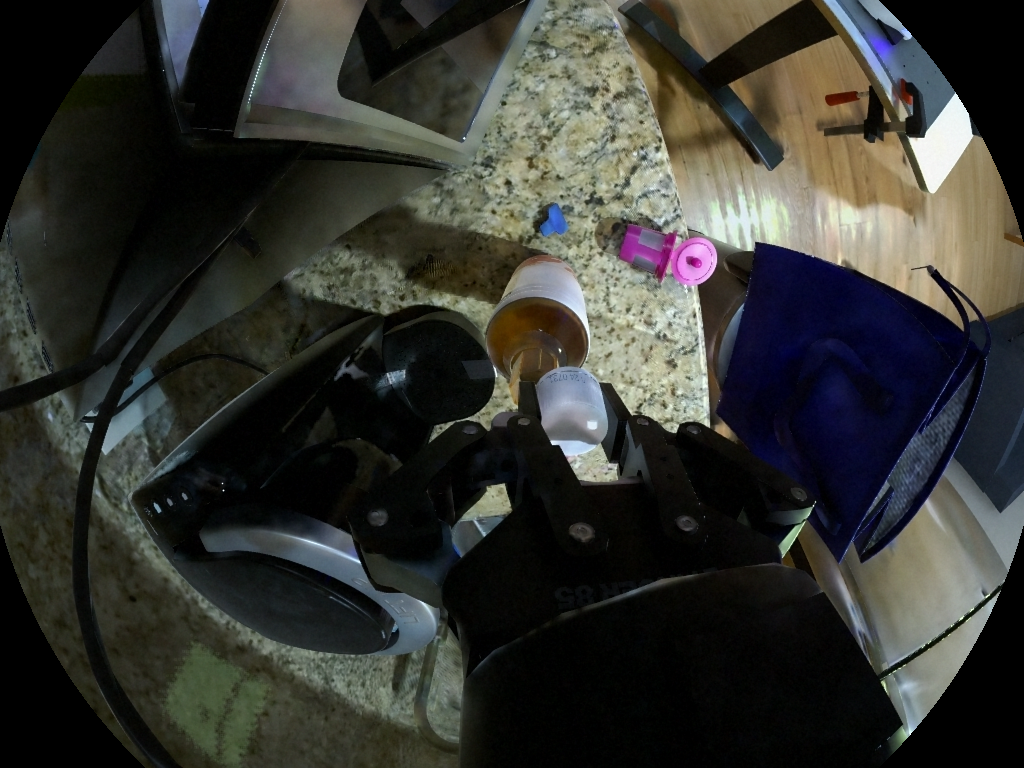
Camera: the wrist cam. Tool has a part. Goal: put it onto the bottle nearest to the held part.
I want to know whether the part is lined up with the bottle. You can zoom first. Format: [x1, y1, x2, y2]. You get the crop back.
[470, 280, 680, 490]
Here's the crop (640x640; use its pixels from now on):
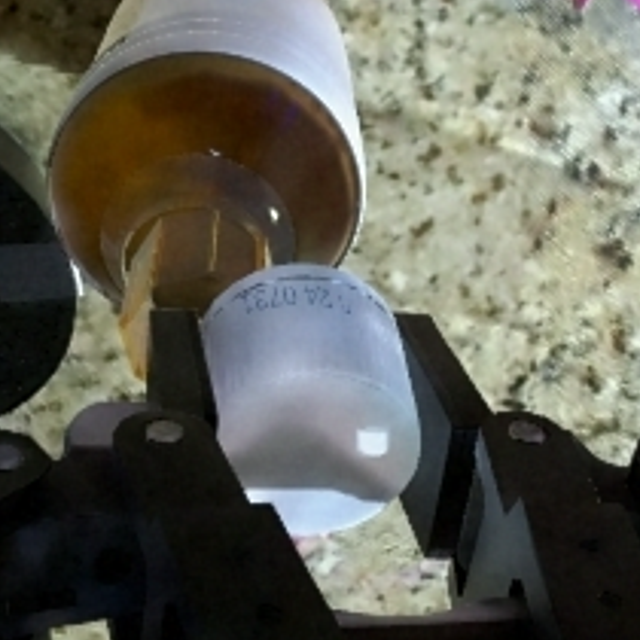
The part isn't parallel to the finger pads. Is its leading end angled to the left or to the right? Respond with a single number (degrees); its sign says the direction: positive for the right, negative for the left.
4
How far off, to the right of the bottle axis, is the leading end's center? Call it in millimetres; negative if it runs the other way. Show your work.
Leading end at [297, 349], bottle at [198, 338]
Gap along the axis ≈ 10.0 mm
Pushed straight on, it lands at [296, 316]
Its miss has a component of 96.9 px to the right
Scale that way ≈ 6.35 px/mm
Offset = 96.9 / 6.35 = 15.3 mm
=> 15.3
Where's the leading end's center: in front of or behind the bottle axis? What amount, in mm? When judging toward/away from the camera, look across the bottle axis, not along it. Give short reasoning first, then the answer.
Leading end at [297, 349], bottle at [198, 338]
Gap along the axis ≈ 10.0 mm
Pushed straight on, it lands at [296, 316]
Its miss has a component of 26.4 px toward the viewer
Scale that way ≈ 5.48 px/mm
Offset = 26.4 / 5.48 = 4.8 mm
=> in front, 4.8 mm
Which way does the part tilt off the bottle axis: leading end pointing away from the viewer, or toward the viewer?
toward
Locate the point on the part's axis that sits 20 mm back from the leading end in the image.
[306, 439]
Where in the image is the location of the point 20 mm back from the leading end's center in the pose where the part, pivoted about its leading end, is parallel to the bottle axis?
[299, 428]
